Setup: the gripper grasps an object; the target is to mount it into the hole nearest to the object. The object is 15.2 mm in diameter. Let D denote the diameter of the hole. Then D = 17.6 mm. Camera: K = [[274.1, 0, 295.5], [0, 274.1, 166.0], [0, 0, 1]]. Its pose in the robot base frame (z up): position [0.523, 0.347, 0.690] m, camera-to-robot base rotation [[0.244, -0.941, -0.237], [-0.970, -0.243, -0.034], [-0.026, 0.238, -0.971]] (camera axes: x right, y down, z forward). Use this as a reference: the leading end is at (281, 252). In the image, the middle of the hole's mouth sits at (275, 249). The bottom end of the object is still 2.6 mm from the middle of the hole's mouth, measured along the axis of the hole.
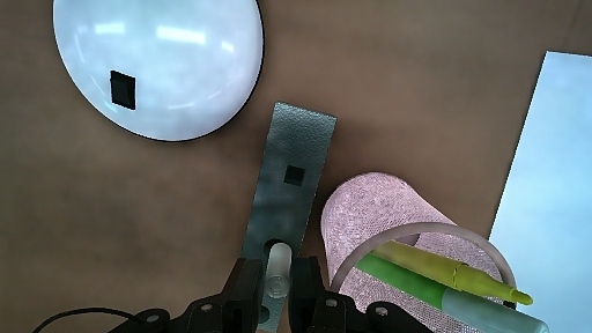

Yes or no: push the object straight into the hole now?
No. Shift the object 4.2 mm to the left. Then guide it straight in.
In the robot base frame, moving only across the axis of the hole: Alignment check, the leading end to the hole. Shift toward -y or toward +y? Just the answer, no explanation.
+y
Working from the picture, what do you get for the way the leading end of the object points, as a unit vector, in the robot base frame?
[-0.02, 0.01, -1.00]
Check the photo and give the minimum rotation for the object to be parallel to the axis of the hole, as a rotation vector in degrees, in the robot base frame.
[-1, -1, 0]
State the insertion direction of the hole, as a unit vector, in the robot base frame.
[0.00, 0.00, -1.00]
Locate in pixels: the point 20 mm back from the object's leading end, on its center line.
(279, 268)
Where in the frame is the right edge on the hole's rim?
(287, 251)
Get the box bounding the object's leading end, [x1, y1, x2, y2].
[270, 242, 291, 261]
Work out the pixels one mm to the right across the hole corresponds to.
1.4
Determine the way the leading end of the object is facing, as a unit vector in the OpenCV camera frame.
[0.01, -0.22, 0.97]
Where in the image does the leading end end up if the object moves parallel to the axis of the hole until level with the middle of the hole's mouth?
(281, 250)
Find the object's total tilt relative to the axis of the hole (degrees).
1
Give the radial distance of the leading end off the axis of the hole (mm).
4.2
